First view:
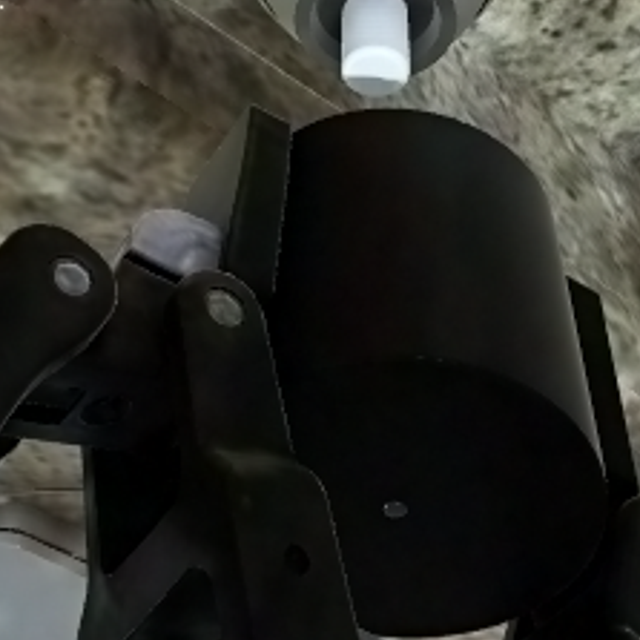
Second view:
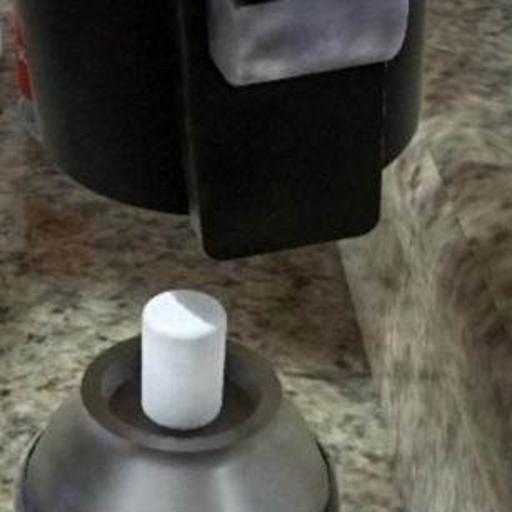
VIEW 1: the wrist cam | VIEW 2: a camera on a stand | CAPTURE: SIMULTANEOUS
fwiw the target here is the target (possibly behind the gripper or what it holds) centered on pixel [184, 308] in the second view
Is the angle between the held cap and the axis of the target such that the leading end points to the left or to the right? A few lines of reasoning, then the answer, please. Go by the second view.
Leading end at [229, 106]
10 mm back along its center line: [225, 38]
If it were straight, that would be at [233, 34]
The difference has a component of 8.0 px to the left
At about 7.72 px/mm, that's 8.0 / 7.72 = 1.0 mm
Its back end leans asin(1.0 / 10) = 6° that way, so its leading end points to the right
Answer: right
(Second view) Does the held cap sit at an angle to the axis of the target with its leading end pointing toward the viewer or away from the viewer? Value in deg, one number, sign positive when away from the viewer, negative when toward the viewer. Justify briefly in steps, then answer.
If it were straight, the held cap would be seen about 66° from end-on
It's seen about 60° from end-on
Its back end leans 66 - 60 = 6° toward the viewer, so its leading end points away from the viewer
Answer: 6
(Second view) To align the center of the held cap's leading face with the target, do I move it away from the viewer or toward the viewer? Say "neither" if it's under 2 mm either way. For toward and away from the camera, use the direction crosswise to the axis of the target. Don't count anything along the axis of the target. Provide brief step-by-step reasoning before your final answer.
The second view: leading end at [229, 106], target at [184, 308]
The first view: leading end at [391, 239], target at [375, 75]
Let g be the gap along the axis, d the offset away from the second view's camera, and s the offset to the right in the second view
s ≈ 4.9 mm
In the second view it looks 27.3 mm out along the axis: 0.84 g + 0.54 d - 0.01 s = 27.3
In the first view it looks 2.3 mm across the axis (right is positive): 0.68 d - 0.73 s = 2.3
Solving: g = 27.0 mm, d = 8.6 mm
Answer: toward
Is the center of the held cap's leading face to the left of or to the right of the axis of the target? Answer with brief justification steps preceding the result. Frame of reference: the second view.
Leading end at [229, 106], target at [184, 308]
Gap along the axis ≈ 27.0 mm
Pushed straight on, it lands at [220, 278]
Its miss has a component of 34.0 px to the right
Scale that way ≈ 6.91 px/mm
Offset = 34.0 / 6.91 = 4.9 mm
Answer: right
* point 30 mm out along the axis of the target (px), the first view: [376, 213]
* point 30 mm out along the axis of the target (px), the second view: [191, 110]
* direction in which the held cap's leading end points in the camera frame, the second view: [0.03, 0.72, 0.69]
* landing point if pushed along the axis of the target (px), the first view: [388, 115]
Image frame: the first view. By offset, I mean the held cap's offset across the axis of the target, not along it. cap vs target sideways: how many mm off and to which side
2.2 mm, right
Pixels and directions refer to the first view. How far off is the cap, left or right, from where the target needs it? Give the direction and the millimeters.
2.2 mm right
